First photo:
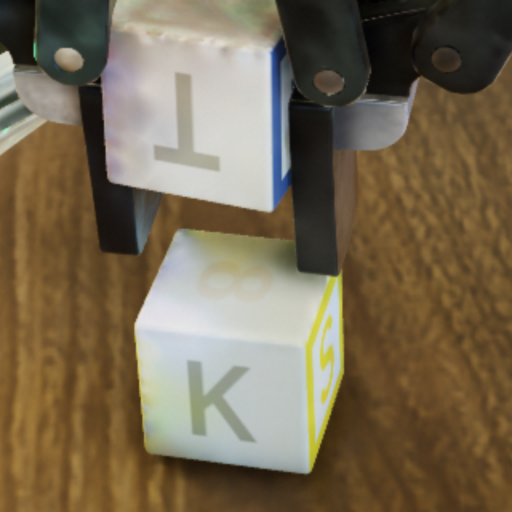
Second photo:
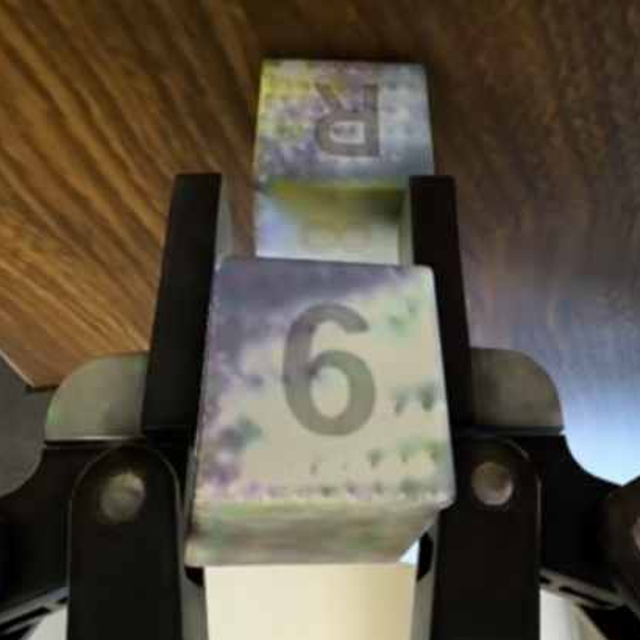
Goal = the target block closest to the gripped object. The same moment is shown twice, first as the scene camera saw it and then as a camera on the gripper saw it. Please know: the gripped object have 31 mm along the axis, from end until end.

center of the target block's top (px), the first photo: (239, 282)
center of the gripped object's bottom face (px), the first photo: (221, 153)
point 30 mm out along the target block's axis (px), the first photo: (232, 132)
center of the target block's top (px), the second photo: (340, 237)
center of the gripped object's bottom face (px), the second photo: (311, 308)
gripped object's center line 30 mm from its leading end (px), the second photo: (309, 532)
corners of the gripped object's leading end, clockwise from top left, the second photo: (216, 249), (434, 263), (387, 356), (203, 349)
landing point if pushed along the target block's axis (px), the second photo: (313, 202)
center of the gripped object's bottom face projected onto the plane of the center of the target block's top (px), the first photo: (225, 245)
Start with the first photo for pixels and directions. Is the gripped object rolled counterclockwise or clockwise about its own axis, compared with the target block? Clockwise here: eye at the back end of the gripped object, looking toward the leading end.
clockwise
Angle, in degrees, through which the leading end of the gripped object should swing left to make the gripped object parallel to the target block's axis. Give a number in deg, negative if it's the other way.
-1
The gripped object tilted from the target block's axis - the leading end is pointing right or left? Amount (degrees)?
left, 1°
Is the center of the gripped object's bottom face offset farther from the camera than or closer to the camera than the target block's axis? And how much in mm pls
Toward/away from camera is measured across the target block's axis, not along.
farther, 11 mm
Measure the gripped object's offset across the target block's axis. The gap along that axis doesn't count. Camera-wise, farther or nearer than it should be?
Farther
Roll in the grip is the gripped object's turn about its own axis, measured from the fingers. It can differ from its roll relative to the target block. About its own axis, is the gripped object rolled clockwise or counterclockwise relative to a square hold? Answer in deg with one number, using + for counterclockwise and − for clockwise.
-9
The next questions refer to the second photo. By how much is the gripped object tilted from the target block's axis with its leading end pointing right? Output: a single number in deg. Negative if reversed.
-1
